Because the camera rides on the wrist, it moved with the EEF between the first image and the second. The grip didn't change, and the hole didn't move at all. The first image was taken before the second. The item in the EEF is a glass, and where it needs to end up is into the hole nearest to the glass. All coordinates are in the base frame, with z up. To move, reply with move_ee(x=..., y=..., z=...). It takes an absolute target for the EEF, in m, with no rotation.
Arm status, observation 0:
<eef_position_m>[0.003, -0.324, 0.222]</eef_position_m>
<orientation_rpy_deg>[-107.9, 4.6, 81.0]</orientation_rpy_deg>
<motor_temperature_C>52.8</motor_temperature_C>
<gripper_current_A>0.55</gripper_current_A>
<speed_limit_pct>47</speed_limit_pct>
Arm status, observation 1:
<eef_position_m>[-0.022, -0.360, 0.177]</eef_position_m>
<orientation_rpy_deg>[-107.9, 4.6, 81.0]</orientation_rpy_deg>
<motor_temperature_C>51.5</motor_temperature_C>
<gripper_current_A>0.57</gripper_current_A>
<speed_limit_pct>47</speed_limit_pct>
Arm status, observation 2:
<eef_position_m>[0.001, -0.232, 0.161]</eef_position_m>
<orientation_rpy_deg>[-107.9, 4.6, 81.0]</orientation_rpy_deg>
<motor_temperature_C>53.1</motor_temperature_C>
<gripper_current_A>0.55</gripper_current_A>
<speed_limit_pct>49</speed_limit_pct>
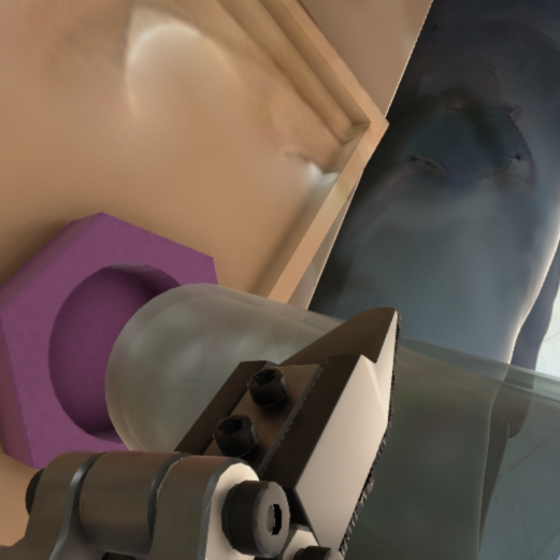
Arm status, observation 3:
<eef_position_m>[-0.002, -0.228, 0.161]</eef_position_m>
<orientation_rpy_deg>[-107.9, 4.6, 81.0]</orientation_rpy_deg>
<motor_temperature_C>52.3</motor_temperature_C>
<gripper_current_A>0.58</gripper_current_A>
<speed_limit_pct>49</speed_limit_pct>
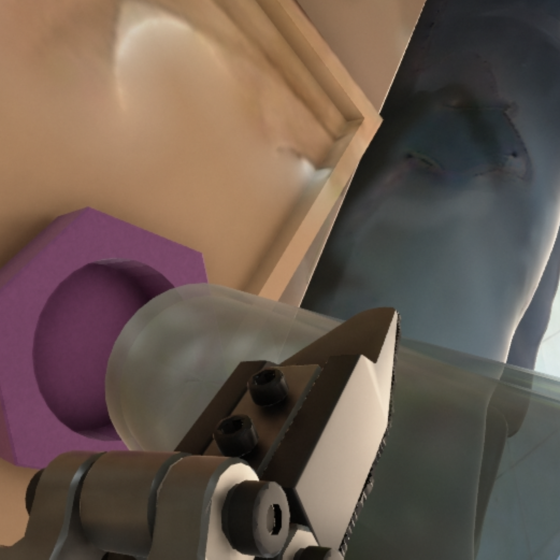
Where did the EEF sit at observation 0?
[0.003, -0.324, 0.222]
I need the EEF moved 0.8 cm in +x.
move_ee(x=0.006, y=-0.228, z=0.161)
